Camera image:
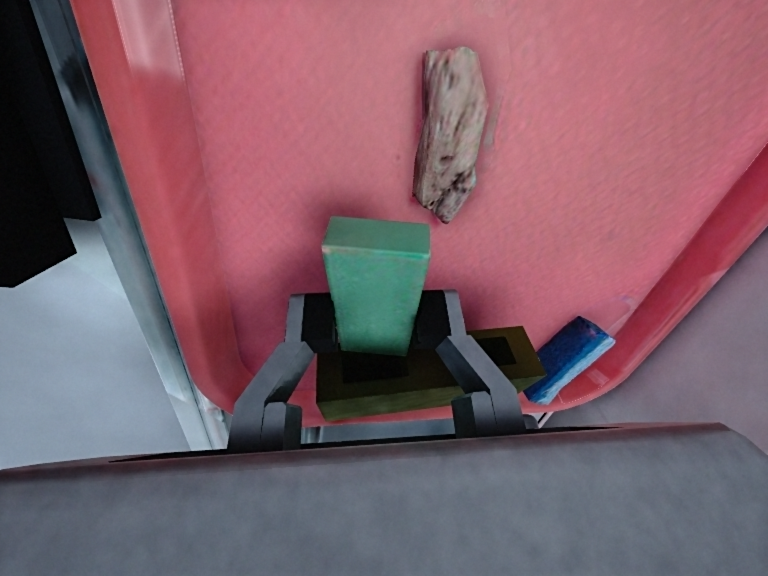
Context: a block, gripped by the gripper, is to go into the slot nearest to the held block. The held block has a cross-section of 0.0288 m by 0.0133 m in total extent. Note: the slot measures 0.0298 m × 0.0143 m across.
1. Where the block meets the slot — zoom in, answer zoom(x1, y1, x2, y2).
zoom(260, 220, 470, 430)
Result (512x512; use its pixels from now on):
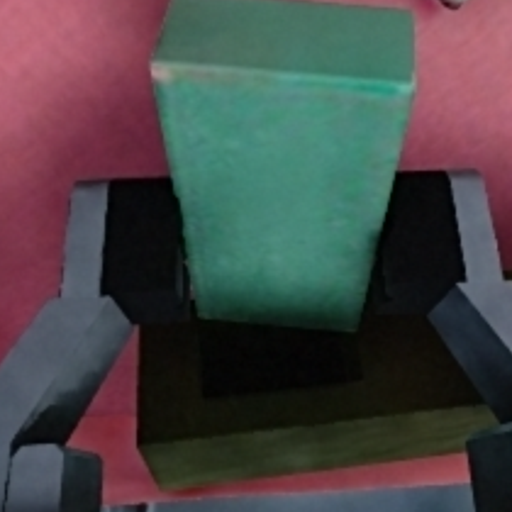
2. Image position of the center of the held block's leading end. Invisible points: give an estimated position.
(280, 293)
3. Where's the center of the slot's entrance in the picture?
(278, 351)
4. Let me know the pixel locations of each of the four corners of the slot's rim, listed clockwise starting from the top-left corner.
(195, 323), (350, 307), (363, 380), (198, 399)
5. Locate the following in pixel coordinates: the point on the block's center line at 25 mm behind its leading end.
(282, 218)
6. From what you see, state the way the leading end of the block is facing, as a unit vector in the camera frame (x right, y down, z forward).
[-0.04, 0.62, 0.78]
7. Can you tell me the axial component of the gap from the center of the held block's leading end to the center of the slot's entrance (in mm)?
6.6
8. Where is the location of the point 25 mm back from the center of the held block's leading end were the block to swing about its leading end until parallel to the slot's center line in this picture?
(286, 222)
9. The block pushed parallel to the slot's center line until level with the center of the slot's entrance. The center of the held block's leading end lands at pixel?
(279, 309)
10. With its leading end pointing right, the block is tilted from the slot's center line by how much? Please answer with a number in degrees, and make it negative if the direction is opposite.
1
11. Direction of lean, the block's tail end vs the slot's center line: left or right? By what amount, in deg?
1° left
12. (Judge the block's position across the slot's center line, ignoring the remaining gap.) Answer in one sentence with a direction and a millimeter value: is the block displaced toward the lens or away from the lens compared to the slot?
It is displaced 8.4 mm away from the lens.
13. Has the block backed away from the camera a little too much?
Yes
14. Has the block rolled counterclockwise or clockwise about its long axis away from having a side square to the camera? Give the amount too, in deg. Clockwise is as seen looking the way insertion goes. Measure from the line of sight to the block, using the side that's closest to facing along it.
4° clockwise
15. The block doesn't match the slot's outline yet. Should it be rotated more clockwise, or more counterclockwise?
It should be rotated more counterclockwise.
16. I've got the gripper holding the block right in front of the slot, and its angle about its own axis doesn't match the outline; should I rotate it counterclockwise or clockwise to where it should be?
Rotate it 12° counterclockwise.
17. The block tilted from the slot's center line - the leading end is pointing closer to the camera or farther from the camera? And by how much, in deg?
1° closer
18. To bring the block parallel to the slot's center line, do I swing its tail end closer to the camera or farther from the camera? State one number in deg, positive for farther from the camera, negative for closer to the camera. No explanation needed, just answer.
-1
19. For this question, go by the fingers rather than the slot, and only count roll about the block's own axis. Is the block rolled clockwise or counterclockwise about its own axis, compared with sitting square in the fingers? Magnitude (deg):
8° clockwise
